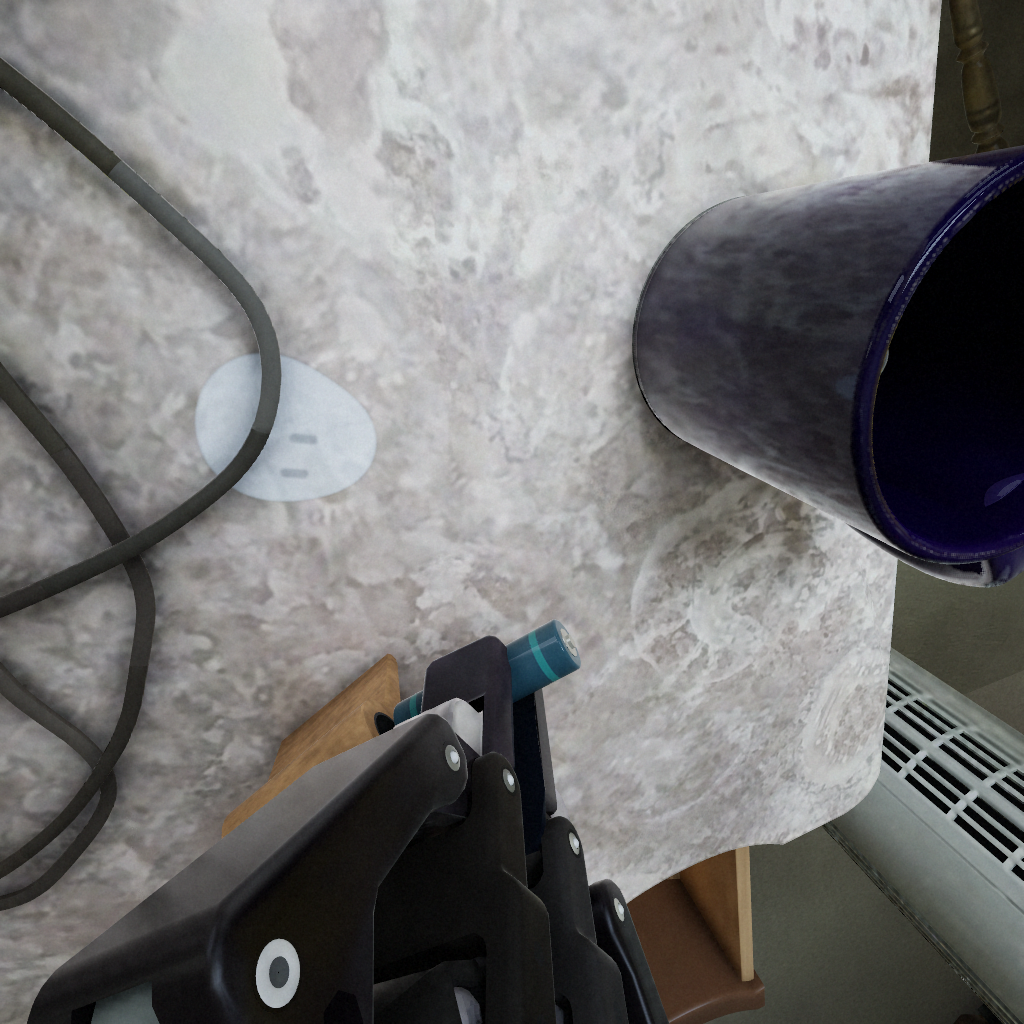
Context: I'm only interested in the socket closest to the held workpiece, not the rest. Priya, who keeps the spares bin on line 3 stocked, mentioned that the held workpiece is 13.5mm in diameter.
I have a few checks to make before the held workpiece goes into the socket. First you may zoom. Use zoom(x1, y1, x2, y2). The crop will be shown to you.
zoom(290, 600, 520, 830)
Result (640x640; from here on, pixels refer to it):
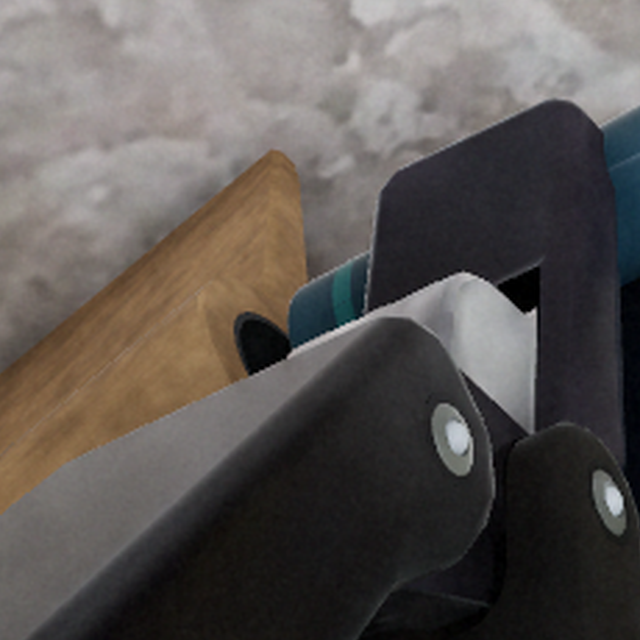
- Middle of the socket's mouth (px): (289, 381)
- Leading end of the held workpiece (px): (325, 356)
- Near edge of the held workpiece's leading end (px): (295, 378)
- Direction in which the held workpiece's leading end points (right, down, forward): [-0.84, 0.50, 0.20]

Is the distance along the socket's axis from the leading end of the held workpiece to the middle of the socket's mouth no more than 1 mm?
No
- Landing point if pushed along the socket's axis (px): (283, 391)

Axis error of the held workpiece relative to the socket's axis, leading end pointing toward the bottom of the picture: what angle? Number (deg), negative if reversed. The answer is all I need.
-10.6

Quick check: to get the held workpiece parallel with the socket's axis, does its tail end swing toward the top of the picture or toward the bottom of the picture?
Up

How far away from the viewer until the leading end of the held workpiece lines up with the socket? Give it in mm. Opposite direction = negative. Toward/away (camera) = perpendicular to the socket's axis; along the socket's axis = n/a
3

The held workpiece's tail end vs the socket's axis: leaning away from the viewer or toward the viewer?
Toward
